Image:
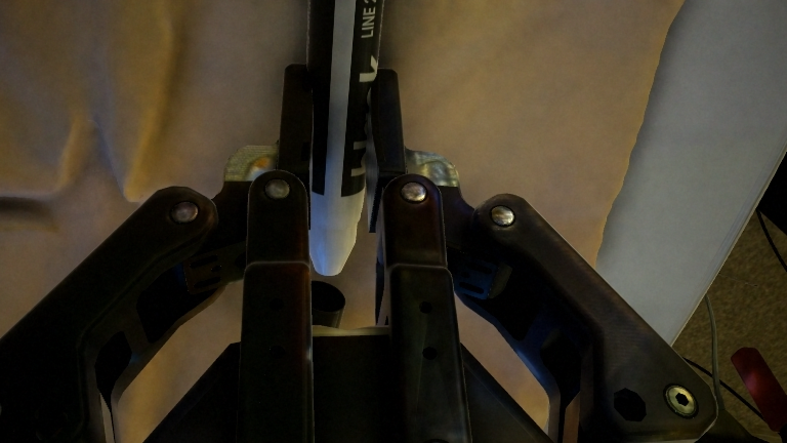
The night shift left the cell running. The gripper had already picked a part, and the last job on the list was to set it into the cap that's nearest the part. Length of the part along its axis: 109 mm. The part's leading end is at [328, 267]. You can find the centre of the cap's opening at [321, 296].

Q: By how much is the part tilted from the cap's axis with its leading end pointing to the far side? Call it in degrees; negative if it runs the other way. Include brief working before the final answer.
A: If it were straight, the part would be seen about 57° from end-on
It's seen about 54° from end-on
Its tail end leans 57 - 54 = 3° to the near side, so its leading end points to the far side
Final answer: 3
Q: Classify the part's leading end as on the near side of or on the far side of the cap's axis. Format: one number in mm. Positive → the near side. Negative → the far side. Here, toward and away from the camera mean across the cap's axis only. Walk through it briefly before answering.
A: Leading end at [328, 267], cap at [321, 296]
Gap along the axis ≈ 14.7 mm
Pushed straight in, it lands at [314, 306]
Its miss has a component of 11.9 px to the near side
Scale that way ≈ 1.96 px/mm
Offset = 11.9 / 1.96 = 6.1 mm
Final answer: 6.1
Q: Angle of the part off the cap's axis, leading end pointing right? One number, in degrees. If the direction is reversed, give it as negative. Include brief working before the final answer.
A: Leading end at [328, 267]
50 mm back along its center line: [339, 106]
If it were straight, that would be at [382, 113]
The difference has a component of 42.9 px left
At about 3.95 px/mm, that's 42.9 / 3.95 = 10.9 mm
Its tail end leans asin(10.9 / 50) = 13° that way, so its leading end points right
Final answer: 13
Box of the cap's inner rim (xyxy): [298, 281, 344, 311]
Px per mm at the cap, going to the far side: 1.9
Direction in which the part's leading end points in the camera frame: [-0.11, 0.85, 0.52]
